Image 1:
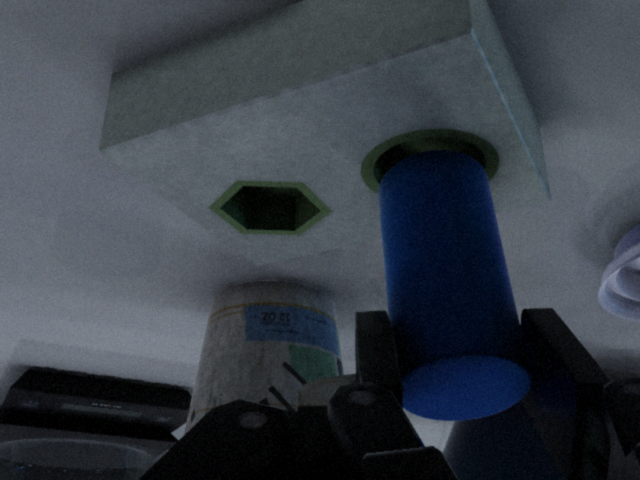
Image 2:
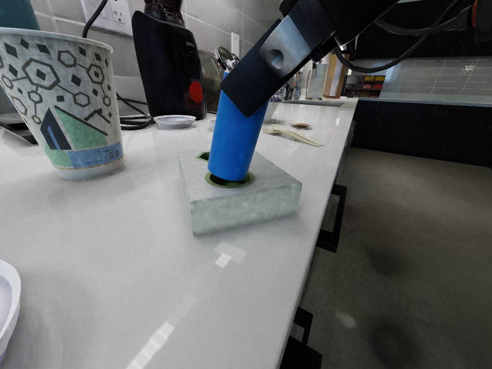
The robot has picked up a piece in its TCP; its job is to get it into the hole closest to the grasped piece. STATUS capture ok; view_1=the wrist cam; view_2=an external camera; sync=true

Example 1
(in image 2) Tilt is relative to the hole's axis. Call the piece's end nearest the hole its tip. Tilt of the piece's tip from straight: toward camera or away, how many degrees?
Away, 4°

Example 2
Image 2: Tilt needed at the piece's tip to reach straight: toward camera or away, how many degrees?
Toward, 4°

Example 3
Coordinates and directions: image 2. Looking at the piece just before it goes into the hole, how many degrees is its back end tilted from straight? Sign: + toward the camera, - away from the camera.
+4°

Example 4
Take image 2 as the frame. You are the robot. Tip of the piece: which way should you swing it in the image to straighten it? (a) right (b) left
a

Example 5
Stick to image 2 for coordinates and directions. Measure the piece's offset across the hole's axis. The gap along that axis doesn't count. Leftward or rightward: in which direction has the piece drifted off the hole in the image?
Leftward

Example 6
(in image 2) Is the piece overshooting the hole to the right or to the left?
left

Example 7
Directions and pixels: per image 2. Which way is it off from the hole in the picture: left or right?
Left
